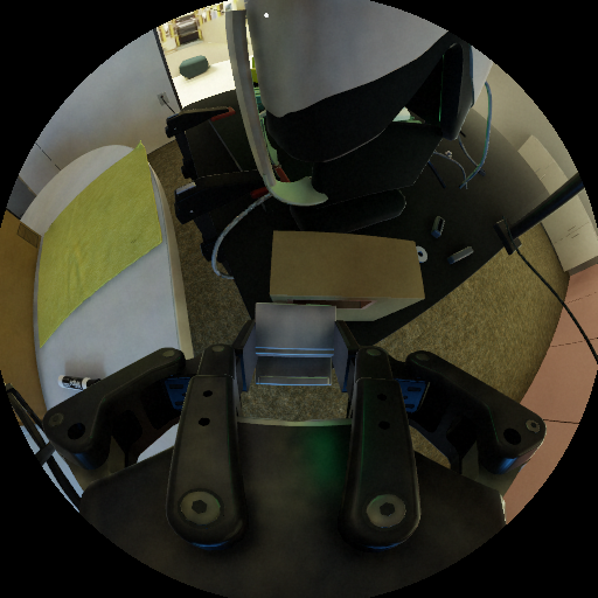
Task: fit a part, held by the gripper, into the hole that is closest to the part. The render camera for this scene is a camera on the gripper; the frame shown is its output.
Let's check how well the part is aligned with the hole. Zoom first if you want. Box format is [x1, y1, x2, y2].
[160, 230, 430, 500]
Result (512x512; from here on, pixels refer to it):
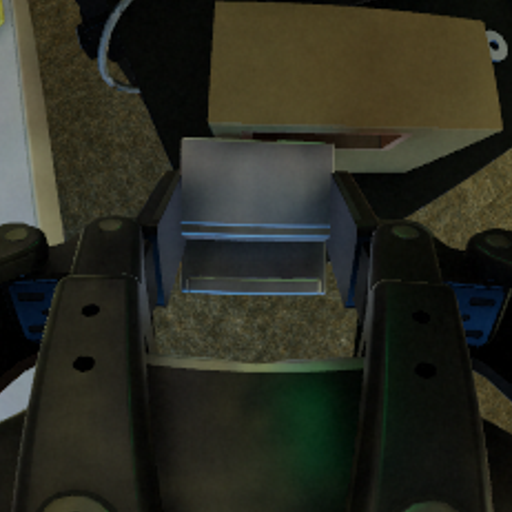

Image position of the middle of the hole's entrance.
[323, 141]

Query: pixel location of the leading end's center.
[257, 149]

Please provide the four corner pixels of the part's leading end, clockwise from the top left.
[181, 135], [335, 140], [321, 161], [189, 157]

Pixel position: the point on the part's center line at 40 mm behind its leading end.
[254, 286]

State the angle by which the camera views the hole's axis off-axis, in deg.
77 degrees

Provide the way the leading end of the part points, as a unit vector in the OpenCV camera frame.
[0.01, -0.93, 0.38]

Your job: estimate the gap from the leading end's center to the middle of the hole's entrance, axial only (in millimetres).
2.9 mm

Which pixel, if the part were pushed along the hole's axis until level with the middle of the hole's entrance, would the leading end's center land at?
[257, 140]

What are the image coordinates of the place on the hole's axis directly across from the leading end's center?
[324, 151]

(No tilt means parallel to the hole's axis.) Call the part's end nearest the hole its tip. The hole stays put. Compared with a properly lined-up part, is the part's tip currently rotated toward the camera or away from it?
The tip is rotated 8° away from the camera.

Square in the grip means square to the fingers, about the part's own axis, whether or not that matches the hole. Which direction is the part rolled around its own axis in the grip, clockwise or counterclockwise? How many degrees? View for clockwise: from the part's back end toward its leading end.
Clockwise, 2 degrees

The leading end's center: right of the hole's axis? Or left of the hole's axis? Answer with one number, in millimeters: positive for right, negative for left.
-20.1

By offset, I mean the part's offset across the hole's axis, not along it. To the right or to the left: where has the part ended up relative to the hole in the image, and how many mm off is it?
To the left, 20.1 mm

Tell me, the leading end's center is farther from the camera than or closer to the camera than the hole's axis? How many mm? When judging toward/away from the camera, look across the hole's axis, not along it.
Can't tell exactly from this view: probably between 5.0 mm closer and 7.0 mm farther. I'd look again from closer, or from another side.

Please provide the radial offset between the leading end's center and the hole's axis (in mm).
20.2 mm
